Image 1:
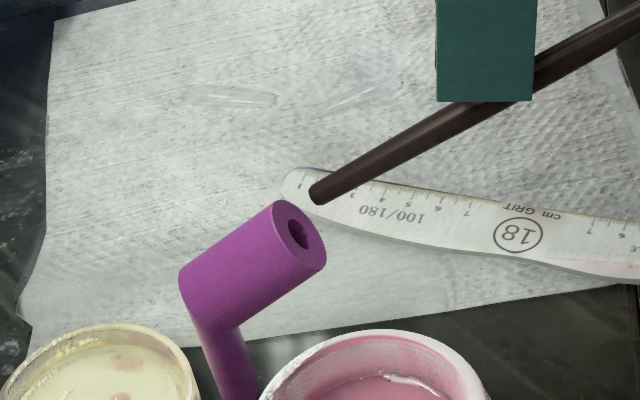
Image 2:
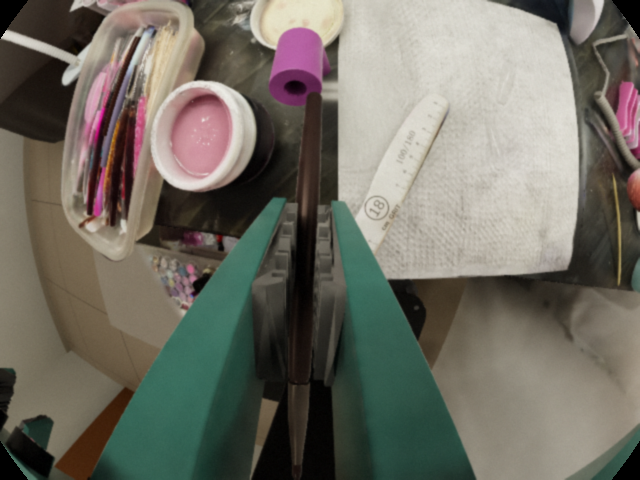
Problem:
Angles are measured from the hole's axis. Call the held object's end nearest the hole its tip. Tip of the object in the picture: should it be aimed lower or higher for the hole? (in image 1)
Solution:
lower
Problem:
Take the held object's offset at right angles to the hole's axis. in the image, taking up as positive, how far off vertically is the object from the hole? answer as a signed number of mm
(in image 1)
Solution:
+6.4 mm
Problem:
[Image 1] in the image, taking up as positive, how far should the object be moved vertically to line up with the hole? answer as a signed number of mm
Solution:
-6.4 mm
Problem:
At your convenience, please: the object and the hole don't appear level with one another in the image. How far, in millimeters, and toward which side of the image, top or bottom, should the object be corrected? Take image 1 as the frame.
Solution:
Toward the bottom, 6.4 mm
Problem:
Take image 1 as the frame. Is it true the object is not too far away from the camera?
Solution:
No
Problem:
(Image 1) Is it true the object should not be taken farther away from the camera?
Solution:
Yes
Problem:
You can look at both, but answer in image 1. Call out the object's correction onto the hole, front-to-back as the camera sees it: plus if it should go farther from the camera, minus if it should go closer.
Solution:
-6.3 mm
